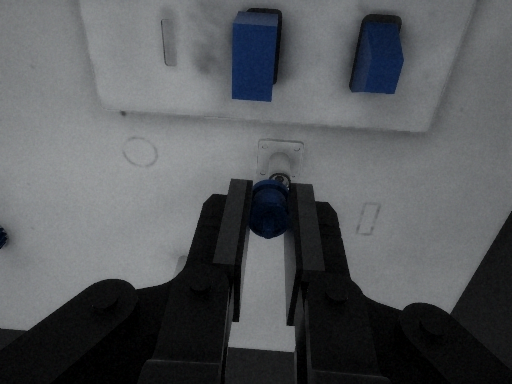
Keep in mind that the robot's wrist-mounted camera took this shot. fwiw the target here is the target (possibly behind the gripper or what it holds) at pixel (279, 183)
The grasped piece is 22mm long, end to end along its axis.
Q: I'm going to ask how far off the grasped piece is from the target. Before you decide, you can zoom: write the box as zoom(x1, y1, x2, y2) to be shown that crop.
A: zoom(210, 130, 350, 270)
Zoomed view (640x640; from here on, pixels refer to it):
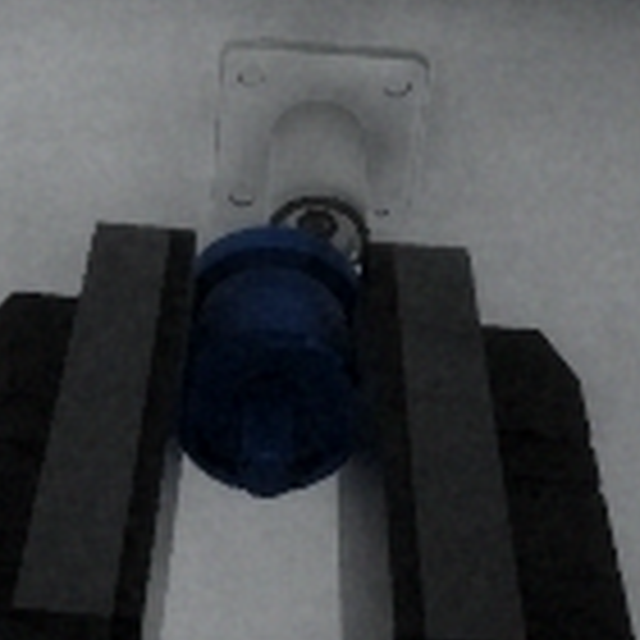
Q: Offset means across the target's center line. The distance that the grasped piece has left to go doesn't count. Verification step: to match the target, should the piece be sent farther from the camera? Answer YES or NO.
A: YES
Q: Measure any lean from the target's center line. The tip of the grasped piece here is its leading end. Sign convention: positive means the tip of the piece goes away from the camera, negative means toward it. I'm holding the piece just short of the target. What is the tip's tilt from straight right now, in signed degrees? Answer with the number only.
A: 7.7
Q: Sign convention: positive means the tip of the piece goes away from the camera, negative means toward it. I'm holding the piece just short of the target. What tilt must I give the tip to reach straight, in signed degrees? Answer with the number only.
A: -7.7
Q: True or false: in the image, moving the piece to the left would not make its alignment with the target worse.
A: False
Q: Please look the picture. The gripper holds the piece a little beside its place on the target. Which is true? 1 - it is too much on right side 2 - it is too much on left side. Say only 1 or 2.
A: 2
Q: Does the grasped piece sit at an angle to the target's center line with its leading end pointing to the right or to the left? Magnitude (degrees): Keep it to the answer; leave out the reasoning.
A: left, 0.5°
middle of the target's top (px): (316, 243)
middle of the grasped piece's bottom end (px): (271, 307)
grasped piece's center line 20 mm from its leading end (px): (266, 460)
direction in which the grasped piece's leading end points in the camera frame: [0.05, -0.48, 0.88]
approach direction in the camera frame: [0.06, -0.59, 0.80]
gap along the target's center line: 11.0 mm
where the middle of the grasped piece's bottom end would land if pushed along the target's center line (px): (275, 224)
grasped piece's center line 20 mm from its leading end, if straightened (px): (263, 492)
